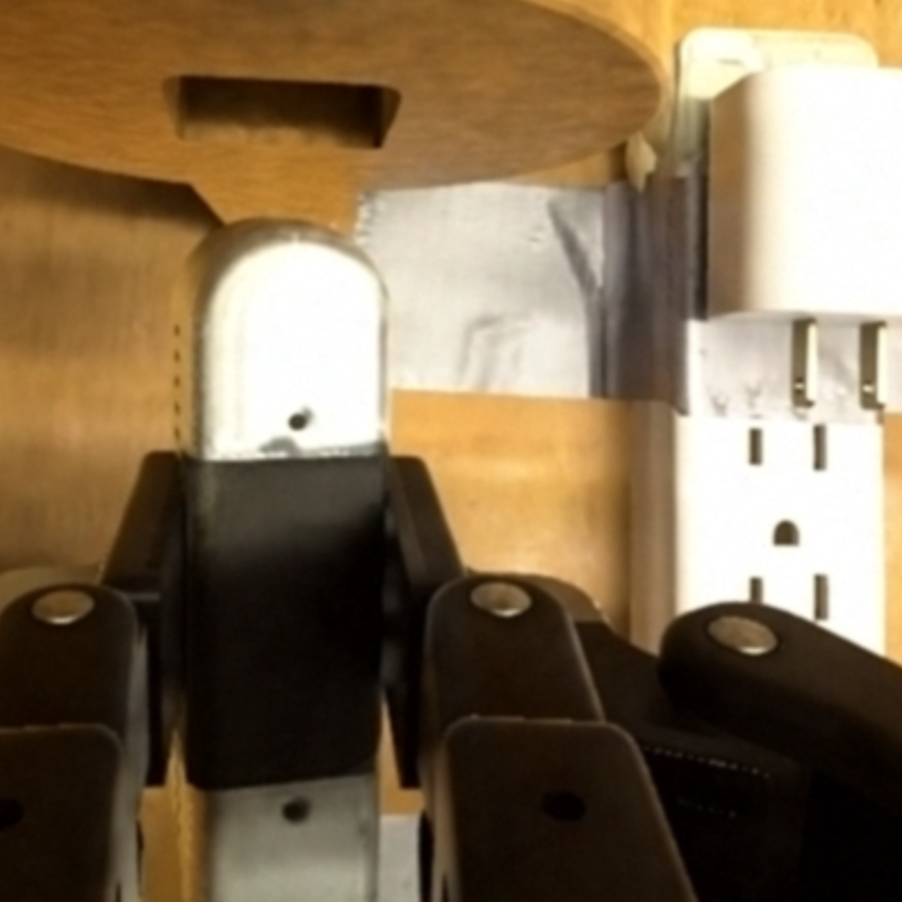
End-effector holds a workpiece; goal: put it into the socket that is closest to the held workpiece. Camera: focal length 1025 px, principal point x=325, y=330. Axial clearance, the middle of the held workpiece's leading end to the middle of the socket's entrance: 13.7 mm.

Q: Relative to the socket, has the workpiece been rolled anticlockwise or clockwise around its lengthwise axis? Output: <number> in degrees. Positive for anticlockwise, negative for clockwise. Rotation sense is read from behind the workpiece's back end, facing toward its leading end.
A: -10
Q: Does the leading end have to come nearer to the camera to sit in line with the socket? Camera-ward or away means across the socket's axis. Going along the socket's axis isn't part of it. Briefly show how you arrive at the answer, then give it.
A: Leading end at x=278, y=217, socket at x=281, y=116
Gap along the axis ≈ 13.7 mm
Pushed straight in, it lands at x=282, y=103
Its miss has a component of 12.4 px nearer to the camera
Scale that way ≈ 2.33 px/mm
Offset = 12.4 / 2.33 = 5.3 mm
Final answer: No
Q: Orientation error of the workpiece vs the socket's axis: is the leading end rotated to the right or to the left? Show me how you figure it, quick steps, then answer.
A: Leading end at x=278, y=217
50 mm back along its center line: x=274, y=624
If it were straight, that would be at x=261, y=649
The difference has a component of 12.2 px to the right
At about 8.4 px/mm, that's 12.2 / 8.4 = 1.5 mm
Its back end leans asin(1.5 / 50) = 2° that way, so its leading end points to the left
Final answer: Left
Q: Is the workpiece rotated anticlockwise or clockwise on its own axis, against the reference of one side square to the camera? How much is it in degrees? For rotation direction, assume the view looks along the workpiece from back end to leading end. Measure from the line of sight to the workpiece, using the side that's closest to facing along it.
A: 10° clockwise
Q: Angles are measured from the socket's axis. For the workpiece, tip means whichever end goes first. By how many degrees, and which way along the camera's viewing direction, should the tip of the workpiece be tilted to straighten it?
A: 11° away from the camera
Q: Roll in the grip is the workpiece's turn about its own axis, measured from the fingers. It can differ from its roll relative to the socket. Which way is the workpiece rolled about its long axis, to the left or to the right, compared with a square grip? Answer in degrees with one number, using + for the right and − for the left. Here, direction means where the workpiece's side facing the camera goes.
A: 10
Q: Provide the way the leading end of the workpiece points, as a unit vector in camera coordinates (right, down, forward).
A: [0.01, -0.99, -0.11]
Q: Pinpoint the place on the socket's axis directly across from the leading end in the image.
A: x=276, y=225
